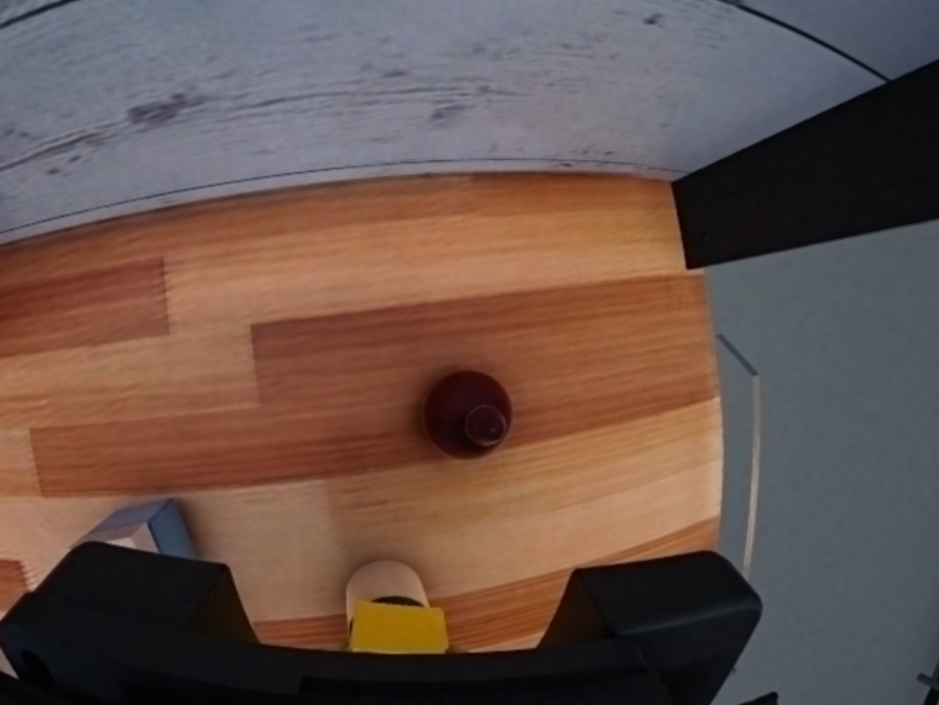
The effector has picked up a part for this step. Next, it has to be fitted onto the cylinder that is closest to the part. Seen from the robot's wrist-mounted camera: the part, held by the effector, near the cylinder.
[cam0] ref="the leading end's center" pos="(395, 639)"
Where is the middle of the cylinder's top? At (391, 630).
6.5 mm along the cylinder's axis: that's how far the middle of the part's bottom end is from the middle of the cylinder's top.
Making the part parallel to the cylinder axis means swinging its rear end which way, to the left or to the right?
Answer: Right
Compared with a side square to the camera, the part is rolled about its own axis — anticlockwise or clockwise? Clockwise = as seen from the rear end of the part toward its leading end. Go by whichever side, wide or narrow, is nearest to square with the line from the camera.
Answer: Clockwise
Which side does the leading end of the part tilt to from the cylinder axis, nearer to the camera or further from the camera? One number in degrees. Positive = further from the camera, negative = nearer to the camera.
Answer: +2
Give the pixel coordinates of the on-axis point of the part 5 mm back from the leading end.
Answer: (394, 647)
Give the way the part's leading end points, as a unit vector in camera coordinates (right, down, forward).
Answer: [0.00, 0.04, 1.00]
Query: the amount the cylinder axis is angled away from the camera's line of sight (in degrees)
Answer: 34
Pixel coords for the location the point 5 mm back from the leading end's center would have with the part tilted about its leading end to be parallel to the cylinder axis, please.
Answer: (396, 647)
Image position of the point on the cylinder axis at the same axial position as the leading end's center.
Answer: (393, 640)
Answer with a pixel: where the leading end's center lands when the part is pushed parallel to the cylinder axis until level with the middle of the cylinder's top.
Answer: (392, 629)
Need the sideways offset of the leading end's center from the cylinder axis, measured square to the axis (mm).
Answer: 0.6
